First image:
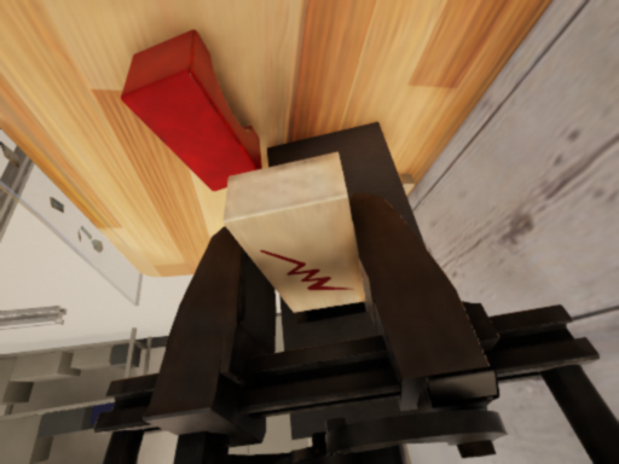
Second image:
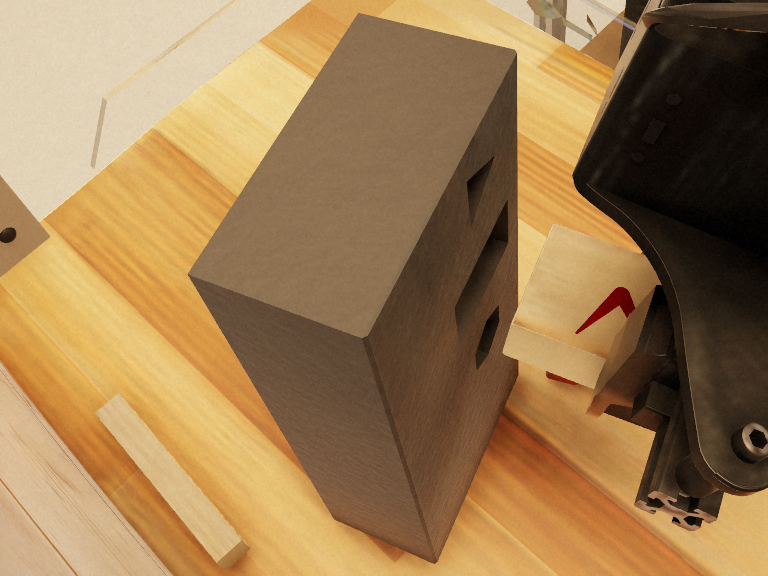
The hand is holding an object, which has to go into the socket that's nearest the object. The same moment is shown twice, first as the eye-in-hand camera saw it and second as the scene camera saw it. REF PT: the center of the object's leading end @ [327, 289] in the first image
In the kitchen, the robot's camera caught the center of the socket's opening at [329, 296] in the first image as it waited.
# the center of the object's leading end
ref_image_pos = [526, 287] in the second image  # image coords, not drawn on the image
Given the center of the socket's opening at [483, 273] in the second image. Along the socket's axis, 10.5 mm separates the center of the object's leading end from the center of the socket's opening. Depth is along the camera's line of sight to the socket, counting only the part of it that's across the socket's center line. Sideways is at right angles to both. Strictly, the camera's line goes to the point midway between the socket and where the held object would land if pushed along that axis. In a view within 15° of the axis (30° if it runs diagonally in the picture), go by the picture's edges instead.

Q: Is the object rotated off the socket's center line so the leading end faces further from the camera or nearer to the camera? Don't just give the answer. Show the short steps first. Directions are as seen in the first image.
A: If it were straight, the object would be seen about 17° from end-on
It's seen about 25° from end-on
Its tail end leans 25 - 17 = 8° further from the camera, so its leading end points nearer to the camera
Answer: nearer
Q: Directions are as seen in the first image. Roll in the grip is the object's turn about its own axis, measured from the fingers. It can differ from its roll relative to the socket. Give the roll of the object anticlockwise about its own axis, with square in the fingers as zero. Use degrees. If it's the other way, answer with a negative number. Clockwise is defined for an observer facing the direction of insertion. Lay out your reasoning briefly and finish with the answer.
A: Across its leading end, its midline runs from [293, 295] to [362, 283]
Square in the fingers, that would run from [293, 295] to [361, 282]
So it's rolled about 2° clockwise
Answer: -2
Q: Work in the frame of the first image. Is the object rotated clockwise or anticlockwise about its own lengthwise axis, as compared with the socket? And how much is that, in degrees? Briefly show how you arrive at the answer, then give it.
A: Across its leading end, its midline runs from [293, 295] to [362, 283]
Matched to the socket, that would run from [293, 296] to [361, 282]
So it's rolled about 2° clockwise
Answer: clockwise, 2°
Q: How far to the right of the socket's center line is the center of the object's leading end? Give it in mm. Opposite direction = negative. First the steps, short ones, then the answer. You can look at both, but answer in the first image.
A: Leading end at [327, 289], socket at [329, 296]
Gap along the axis ≈ 10.5 mm
Pushed straight in, it lands at [329, 296]
Its miss has a component of 0.4 px to the right
Scale that way ≈ 2.31 px/mm
Offset = 0.4 / 2.31 = 0.2 mm
Answer: +0.2
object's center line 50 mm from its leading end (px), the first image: [295, 213]
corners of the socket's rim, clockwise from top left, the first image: [292, 282], [360, 270], [370, 311], [297, 324]
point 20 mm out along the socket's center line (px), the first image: [323, 282]
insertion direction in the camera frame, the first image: [0.17, 0.46, 0.87]
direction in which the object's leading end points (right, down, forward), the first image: [0.21, 0.56, 0.80]
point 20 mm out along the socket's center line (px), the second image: [566, 300]
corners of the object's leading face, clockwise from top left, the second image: [551, 221], [541, 257], [501, 353], [509, 322]
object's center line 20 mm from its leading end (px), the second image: [611, 319]
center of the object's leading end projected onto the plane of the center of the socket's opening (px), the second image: [483, 273]
